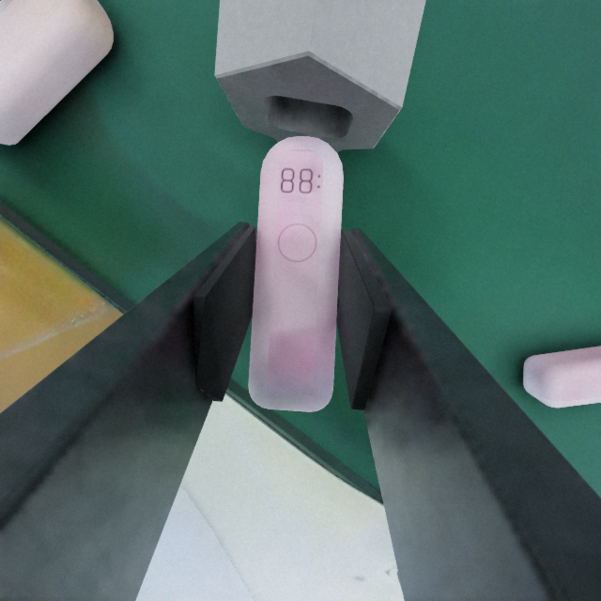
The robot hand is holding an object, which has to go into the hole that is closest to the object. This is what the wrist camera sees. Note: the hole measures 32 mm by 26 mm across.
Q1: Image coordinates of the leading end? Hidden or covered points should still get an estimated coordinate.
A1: [304, 149]
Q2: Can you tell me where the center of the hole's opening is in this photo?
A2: [308, 119]
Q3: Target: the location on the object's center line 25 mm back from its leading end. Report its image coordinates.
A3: [300, 213]
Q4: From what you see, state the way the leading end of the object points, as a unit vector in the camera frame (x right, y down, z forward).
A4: [0.05, -1.00, 0.03]
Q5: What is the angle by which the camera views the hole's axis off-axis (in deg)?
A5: 68
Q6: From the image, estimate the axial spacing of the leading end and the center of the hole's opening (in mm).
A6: 10
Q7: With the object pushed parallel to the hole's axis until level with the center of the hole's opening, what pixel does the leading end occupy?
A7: [308, 119]
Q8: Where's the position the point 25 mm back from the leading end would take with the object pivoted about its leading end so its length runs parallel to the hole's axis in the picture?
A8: [294, 216]
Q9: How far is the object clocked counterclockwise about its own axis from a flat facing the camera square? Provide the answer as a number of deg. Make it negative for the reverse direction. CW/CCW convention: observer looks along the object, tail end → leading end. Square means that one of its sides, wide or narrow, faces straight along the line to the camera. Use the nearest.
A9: 3
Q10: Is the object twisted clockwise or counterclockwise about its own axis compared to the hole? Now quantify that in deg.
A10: 2° counterclockwise
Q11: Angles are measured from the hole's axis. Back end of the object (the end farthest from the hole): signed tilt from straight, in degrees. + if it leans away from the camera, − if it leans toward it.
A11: -15°
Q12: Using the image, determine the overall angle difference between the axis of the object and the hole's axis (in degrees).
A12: 16
